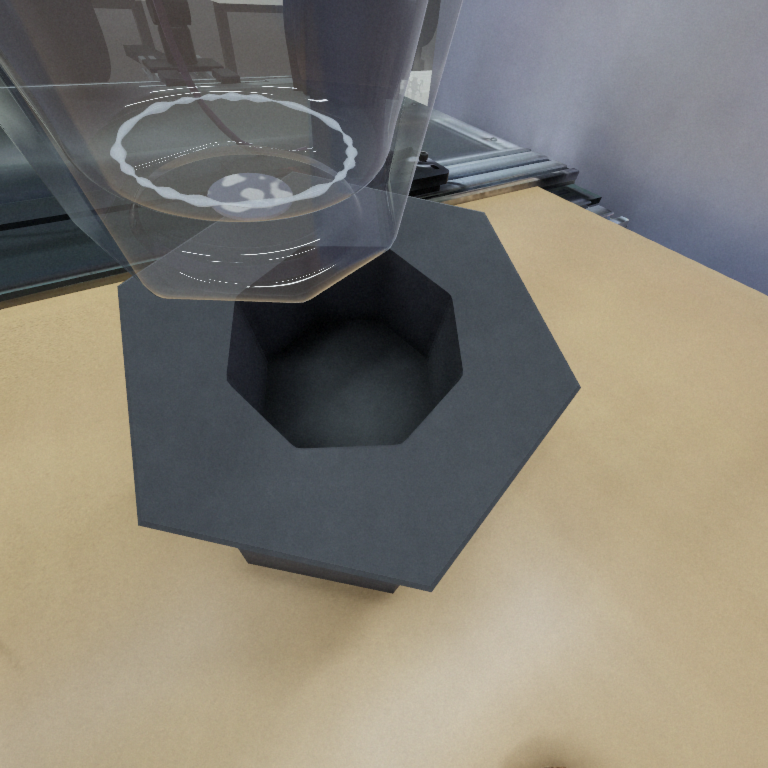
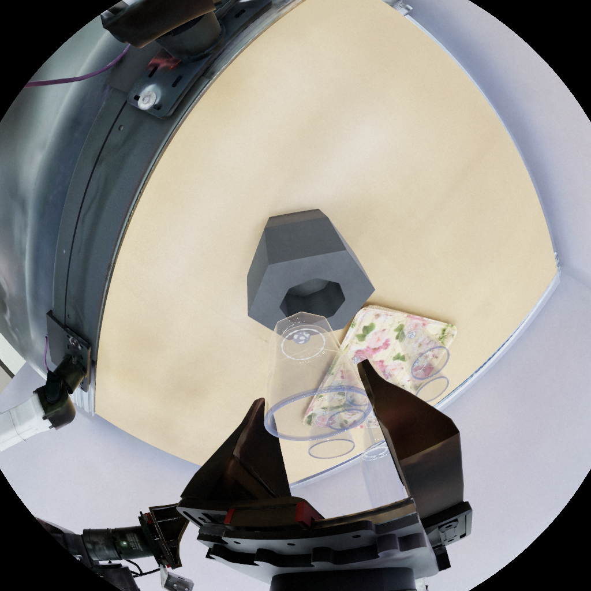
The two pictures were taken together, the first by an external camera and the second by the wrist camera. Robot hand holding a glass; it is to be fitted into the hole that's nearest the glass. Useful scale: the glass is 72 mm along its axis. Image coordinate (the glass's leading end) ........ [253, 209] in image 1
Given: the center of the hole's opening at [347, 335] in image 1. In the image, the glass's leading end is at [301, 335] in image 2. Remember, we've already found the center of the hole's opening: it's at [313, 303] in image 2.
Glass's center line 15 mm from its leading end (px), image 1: [235, 105]
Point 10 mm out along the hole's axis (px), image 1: [346, 312]
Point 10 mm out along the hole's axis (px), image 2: [315, 312]
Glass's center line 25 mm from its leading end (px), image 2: [306, 360]
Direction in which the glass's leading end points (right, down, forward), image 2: [-0.13, -0.55, 0.82]
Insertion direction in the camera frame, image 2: [-0.16, -0.71, 0.69]
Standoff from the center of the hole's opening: 3.17 cm
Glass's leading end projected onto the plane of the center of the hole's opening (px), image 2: [294, 305]
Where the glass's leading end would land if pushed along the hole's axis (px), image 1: [285, 313]
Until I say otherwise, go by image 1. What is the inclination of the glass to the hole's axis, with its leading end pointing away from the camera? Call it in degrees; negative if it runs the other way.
-11
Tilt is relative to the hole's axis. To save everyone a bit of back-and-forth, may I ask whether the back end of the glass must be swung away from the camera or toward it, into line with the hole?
Toward
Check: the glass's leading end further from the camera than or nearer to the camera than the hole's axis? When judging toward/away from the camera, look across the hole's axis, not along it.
Further
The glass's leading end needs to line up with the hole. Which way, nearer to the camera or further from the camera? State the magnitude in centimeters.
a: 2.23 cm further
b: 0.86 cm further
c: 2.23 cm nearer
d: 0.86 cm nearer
d
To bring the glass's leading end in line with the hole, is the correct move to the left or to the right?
Right
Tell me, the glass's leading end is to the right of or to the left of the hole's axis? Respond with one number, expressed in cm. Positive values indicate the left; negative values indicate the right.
+1.36
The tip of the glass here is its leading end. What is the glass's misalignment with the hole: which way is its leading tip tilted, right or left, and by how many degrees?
Left, 5 degrees
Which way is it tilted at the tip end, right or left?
left
